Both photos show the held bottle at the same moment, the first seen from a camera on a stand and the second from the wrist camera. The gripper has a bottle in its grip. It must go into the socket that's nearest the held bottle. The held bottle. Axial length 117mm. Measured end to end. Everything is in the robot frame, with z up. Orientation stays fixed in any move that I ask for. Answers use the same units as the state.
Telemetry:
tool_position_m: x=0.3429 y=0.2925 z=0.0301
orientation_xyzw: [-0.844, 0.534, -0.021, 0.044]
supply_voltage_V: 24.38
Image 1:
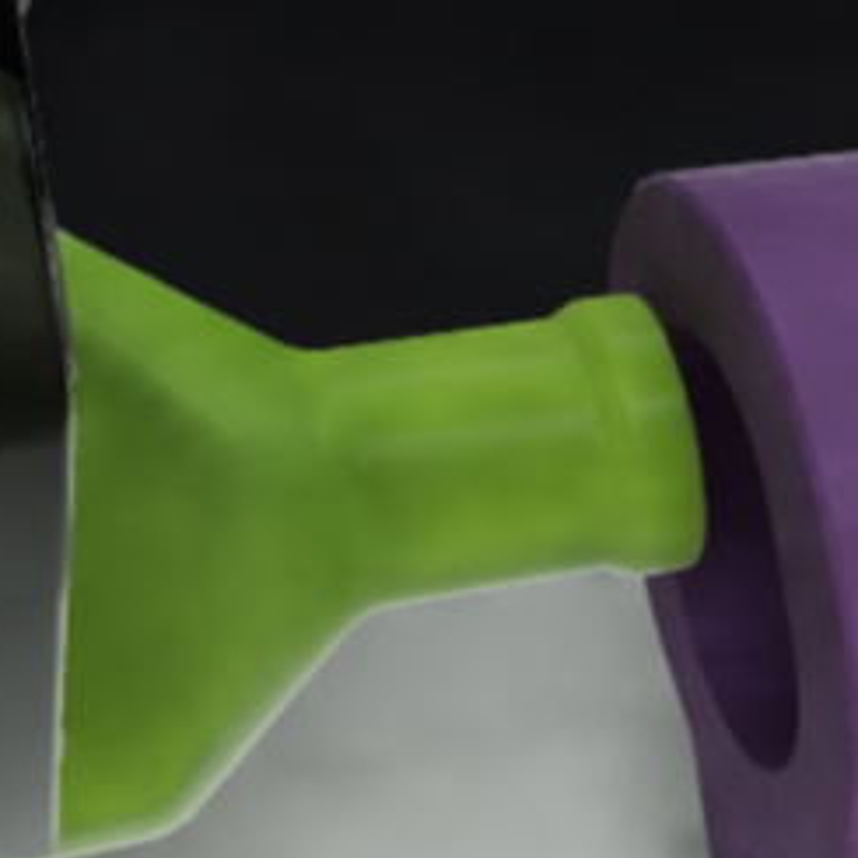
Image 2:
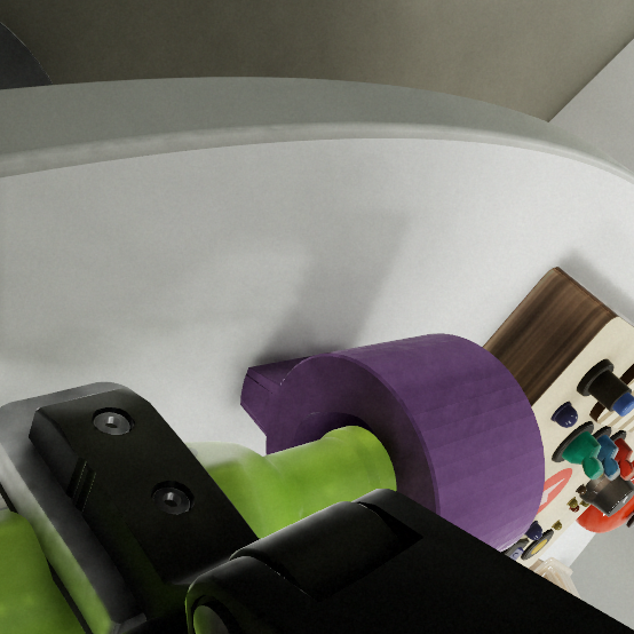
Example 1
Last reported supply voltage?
24.38 V

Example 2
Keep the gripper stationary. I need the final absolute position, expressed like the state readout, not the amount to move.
x=0.3429 y=0.2925 z=0.0301
